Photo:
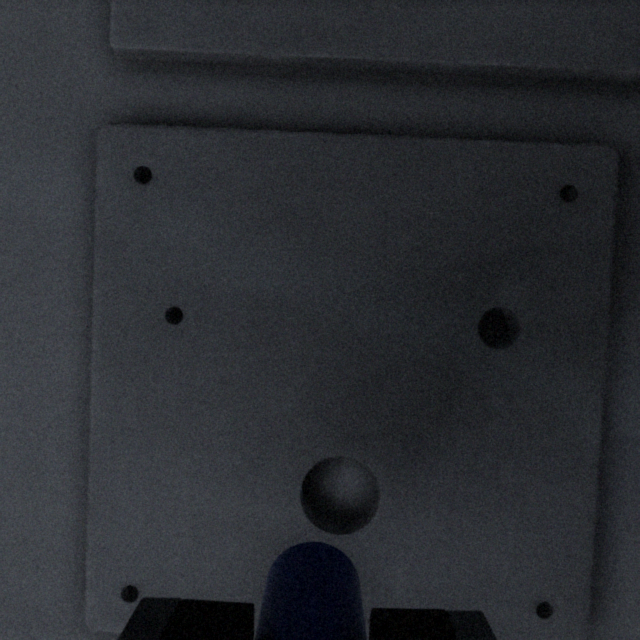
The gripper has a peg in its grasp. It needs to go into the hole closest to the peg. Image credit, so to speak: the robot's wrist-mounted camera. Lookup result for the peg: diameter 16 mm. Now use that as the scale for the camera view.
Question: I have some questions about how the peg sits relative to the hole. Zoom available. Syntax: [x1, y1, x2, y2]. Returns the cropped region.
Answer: [150, 320, 470, 640]
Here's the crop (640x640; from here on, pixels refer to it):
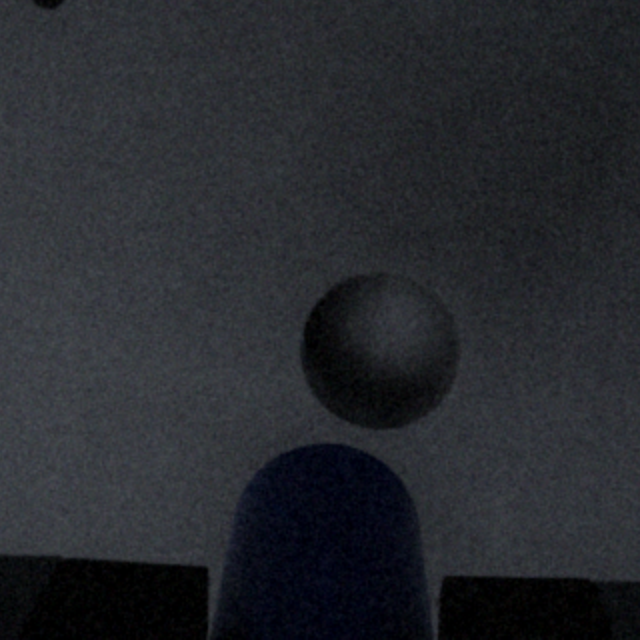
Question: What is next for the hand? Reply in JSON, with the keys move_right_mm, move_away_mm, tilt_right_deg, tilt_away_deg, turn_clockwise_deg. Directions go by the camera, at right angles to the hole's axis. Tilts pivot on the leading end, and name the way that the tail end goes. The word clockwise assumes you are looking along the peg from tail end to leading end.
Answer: {"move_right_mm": 6.1, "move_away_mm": -5.9, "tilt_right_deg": 1, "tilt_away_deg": 0, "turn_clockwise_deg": 0}
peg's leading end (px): [325, 533]
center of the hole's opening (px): [381, 350]
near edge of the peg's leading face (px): [321, 441]
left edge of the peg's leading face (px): [231, 537]
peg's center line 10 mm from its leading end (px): [323, 593]
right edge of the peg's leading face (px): [419, 529]
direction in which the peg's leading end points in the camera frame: [0.00, -0.05, 1.00]
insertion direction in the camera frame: [-0.01, -0.05, 1.00]
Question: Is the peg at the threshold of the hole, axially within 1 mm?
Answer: no
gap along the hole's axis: 29 mm
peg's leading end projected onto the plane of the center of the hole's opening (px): [327, 406]
